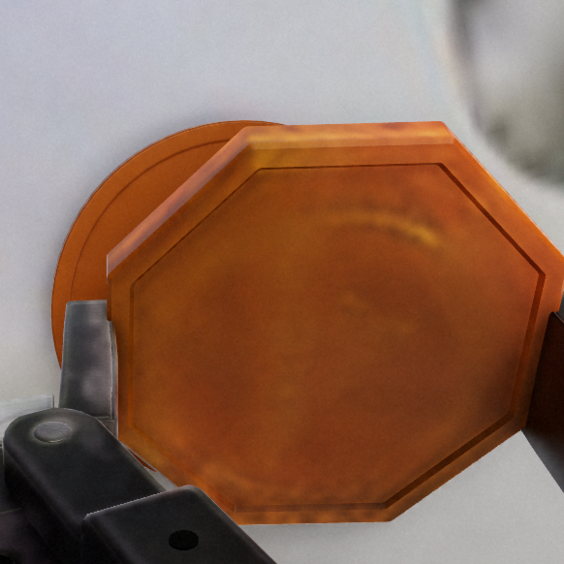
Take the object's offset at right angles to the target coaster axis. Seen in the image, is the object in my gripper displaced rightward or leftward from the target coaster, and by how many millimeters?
Rightward, 4 mm

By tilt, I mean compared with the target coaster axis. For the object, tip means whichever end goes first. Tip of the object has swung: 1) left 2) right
2

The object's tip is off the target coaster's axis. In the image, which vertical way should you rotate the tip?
Down

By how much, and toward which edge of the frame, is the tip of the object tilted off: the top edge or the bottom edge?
19.1° toward the top edge

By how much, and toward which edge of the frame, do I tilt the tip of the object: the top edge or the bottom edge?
19.1° toward the bottom edge

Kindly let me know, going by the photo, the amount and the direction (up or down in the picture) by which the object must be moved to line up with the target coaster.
Down, 4 mm
